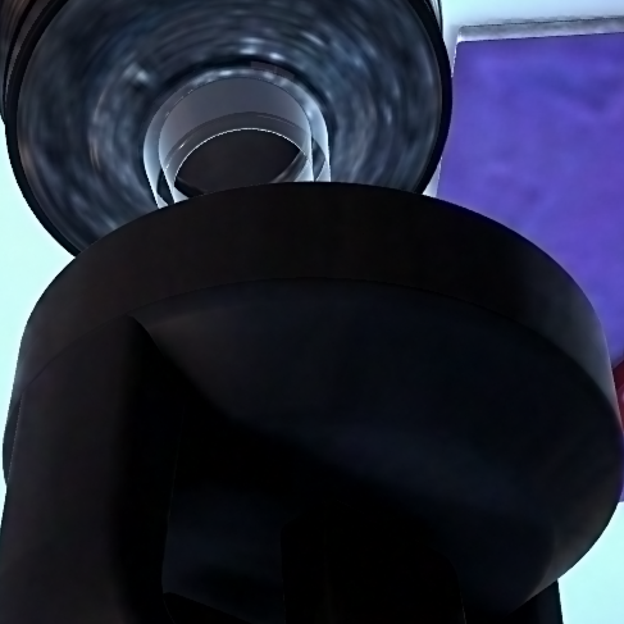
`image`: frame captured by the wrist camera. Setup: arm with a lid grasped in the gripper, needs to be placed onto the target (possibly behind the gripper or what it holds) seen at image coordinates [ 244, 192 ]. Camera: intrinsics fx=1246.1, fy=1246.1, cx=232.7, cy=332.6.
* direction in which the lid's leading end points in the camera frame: [0.04, -0.75, 0.66]
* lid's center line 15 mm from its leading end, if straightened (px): [328, 483]
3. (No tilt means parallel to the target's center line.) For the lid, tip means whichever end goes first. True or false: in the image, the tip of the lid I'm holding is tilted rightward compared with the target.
True
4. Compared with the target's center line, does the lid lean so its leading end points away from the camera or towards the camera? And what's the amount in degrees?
towards, 6°
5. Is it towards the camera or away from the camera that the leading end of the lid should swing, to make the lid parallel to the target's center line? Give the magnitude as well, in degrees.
away, 6°
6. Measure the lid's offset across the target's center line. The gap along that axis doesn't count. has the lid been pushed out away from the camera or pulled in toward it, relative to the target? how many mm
pulled in toward the camera, 1 mm
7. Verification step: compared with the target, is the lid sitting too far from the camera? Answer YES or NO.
NO
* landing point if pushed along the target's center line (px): [261, 181]
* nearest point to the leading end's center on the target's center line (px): [287, 408]
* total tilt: 11°
